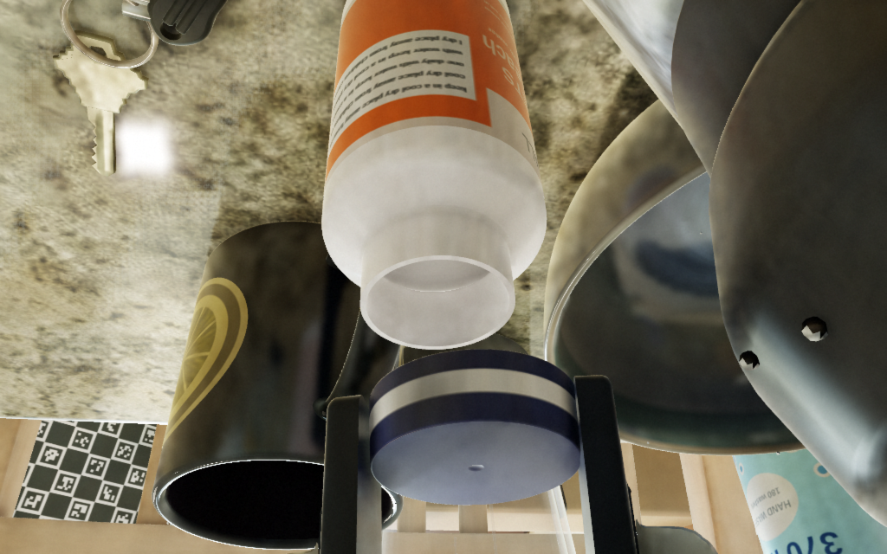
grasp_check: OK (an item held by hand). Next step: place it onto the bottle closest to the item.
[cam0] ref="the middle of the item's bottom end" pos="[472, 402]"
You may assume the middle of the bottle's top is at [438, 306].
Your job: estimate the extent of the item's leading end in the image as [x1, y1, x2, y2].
[369, 347, 575, 445]
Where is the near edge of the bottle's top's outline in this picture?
[433, 254]
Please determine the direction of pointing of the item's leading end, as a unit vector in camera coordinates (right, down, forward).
[-0.03, -0.79, 0.61]
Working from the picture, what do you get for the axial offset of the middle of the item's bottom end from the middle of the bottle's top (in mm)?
18 mm
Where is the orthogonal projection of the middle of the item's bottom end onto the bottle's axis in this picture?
[441, 385]
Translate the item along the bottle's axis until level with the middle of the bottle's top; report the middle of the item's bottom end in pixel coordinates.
[466, 325]
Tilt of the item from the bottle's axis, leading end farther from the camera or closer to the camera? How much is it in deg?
closer, 1 degree
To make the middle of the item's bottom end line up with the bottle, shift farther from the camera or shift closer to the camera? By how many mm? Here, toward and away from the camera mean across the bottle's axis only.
closer, 7 mm
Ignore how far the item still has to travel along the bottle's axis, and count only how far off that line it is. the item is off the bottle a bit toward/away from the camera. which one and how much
away, 7 mm
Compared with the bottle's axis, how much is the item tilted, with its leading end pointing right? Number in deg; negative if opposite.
1
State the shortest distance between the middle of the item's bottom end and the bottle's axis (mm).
9 mm
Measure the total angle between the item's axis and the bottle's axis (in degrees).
2 degrees
